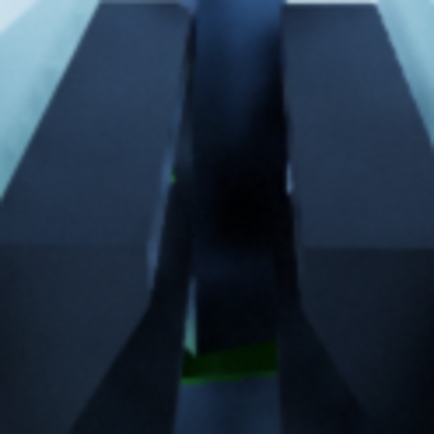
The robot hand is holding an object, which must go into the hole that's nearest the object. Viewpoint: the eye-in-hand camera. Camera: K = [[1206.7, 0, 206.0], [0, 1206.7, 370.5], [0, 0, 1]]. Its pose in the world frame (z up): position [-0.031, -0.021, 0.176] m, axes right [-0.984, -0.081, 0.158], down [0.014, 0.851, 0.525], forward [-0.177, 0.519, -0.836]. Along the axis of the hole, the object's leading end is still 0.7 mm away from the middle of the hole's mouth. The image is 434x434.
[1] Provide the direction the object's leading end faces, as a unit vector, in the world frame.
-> [-0.07, 0.99, 0.08]

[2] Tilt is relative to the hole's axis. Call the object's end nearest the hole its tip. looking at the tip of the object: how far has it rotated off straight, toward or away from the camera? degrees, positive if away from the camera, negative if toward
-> -5°

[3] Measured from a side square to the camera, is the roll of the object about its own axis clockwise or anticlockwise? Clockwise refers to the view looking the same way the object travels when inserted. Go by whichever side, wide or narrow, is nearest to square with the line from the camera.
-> anticlockwise

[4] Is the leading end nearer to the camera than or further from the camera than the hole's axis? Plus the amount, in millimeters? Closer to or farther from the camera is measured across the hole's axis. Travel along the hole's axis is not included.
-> nearer, 0.4 mm

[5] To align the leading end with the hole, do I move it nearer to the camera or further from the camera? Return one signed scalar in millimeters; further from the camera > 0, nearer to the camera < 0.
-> 0.4

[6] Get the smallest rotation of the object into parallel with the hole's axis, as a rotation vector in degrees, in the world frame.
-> [-5, 0, 1]

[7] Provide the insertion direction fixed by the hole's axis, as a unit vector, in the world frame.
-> [-0.09, 1.00, 0.00]

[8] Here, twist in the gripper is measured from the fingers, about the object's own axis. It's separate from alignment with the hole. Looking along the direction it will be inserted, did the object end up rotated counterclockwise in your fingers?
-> Yes

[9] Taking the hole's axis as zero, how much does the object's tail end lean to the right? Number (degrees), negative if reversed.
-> 0

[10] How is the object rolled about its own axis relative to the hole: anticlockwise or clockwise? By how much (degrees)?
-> anticlockwise, 15°

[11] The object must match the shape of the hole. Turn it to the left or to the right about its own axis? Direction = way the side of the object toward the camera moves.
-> left
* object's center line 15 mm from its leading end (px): (229, 178)
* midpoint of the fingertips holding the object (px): (235, 137)
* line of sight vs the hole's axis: 59°
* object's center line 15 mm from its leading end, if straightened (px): (228, 184)
